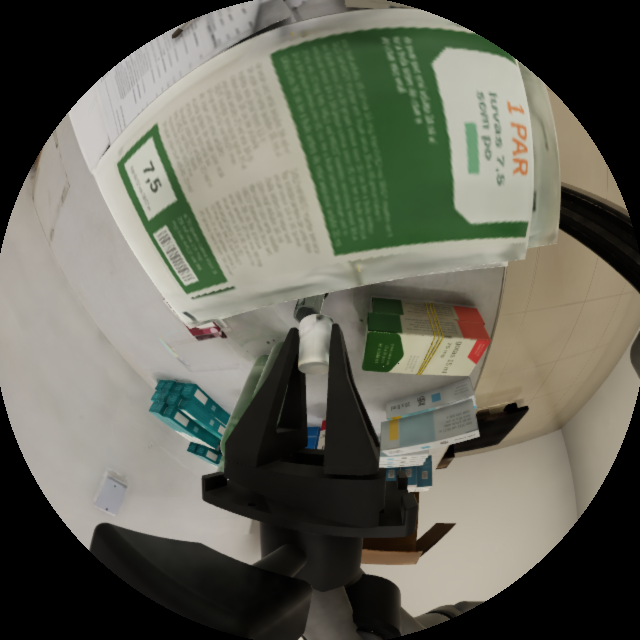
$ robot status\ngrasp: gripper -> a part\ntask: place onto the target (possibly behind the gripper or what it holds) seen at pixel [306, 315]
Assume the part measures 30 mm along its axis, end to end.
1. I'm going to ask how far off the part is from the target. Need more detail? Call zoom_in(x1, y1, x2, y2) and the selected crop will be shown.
zoom_in(260, 290, 380, 410)
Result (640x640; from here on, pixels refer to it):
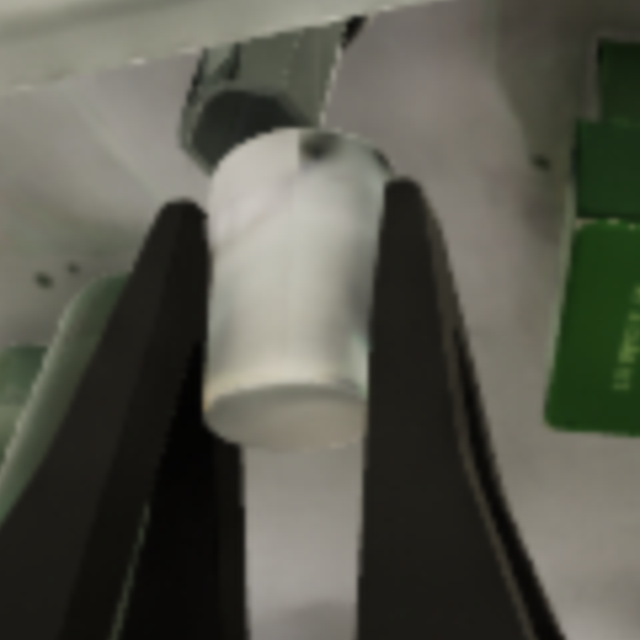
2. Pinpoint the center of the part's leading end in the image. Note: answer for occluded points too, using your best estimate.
x=303, y=182
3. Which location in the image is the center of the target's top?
x=245, y=138
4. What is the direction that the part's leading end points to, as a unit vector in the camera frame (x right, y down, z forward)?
[0.05, -0.80, 0.60]
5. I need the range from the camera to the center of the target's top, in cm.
14.2 cm
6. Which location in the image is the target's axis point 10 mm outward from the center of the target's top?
x=226, y=194
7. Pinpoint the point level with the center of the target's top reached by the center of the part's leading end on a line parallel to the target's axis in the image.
x=312, y=148
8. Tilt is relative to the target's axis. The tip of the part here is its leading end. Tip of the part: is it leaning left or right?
Left.
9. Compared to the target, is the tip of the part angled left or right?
Left.
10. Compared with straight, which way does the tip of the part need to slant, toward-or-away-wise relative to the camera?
Away from the camera
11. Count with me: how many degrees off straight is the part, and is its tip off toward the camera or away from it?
11 degrees, toward the camera.
